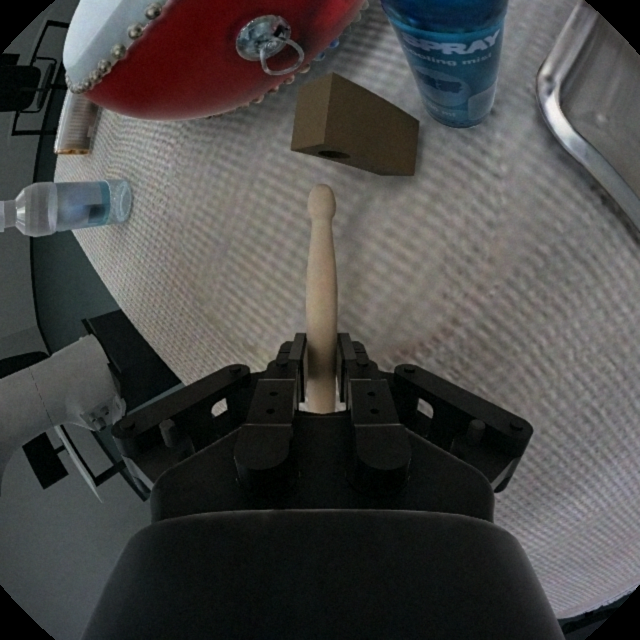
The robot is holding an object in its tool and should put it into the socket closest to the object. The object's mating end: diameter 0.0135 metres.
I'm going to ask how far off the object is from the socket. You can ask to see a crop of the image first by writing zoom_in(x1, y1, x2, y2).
zoom_in(180, 90, 380, 290)
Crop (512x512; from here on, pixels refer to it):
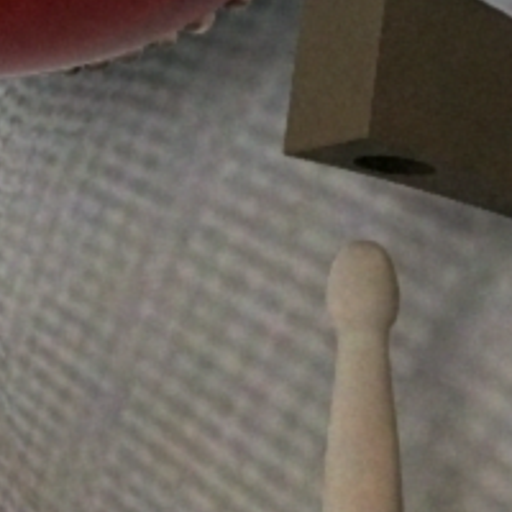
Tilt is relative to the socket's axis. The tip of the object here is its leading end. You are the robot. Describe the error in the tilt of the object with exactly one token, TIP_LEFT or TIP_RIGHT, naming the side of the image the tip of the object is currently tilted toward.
TIP_LEFT
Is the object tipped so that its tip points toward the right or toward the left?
Its tip points toward the left.
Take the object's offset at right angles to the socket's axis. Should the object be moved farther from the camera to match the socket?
No
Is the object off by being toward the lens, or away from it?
Away from the lens, 8.2 mm.
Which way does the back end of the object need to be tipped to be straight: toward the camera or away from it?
The back end needs to be tipped away from the camera.
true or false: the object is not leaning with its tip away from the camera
false
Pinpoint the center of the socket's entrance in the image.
(394, 165)
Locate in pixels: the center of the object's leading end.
(362, 240)
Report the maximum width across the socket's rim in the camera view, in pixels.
84 px
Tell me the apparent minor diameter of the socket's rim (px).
18 px
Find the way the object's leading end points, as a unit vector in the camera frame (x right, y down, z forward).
[0.00, -0.96, -0.28]
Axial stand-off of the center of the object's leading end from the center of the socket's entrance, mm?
13.3 mm
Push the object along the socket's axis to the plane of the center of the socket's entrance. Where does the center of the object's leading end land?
(371, 172)
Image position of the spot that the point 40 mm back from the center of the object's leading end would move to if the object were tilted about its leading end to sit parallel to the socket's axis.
(339, 449)
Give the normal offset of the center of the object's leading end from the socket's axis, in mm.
9.1 mm
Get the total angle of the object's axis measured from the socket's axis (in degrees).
7.7°
